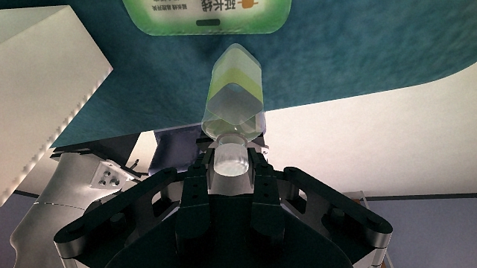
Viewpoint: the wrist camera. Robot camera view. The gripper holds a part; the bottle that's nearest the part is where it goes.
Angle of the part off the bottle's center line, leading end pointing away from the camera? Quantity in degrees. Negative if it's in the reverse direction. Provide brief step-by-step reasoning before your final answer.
If it were straight, the part would be seen about 61° from end-on
It's seen about 57° from end-on
Its back end leans 61 - 57 = 4° nearer to the camera, so its leading end points further from the camera
Answer: 4
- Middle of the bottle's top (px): [232, 142]
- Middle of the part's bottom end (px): [231, 152]
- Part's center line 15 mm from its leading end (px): [231, 166]
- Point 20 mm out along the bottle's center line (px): [230, 160]
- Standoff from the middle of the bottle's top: 11.5 mm
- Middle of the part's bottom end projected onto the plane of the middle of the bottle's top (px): [231, 142]
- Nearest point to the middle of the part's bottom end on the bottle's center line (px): [231, 152]
